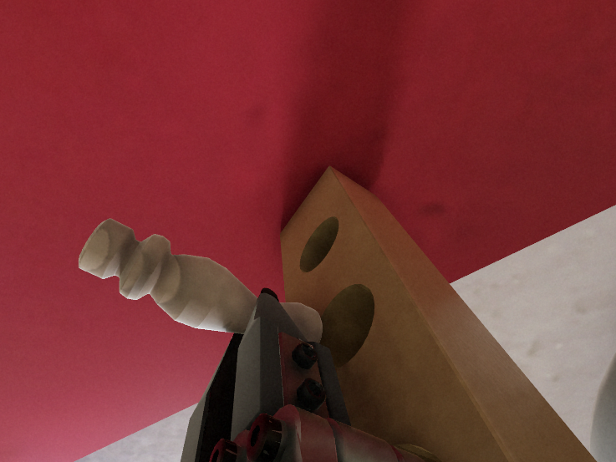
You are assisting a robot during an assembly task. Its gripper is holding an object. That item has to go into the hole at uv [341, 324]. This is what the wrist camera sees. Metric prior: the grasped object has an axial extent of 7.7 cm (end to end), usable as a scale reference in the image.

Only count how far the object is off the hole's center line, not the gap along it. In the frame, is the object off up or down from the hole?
down

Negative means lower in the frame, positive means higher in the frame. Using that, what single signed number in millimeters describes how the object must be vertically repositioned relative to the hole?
+10.3 mm

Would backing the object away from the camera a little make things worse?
Yes

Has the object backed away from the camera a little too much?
Yes

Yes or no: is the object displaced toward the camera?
No
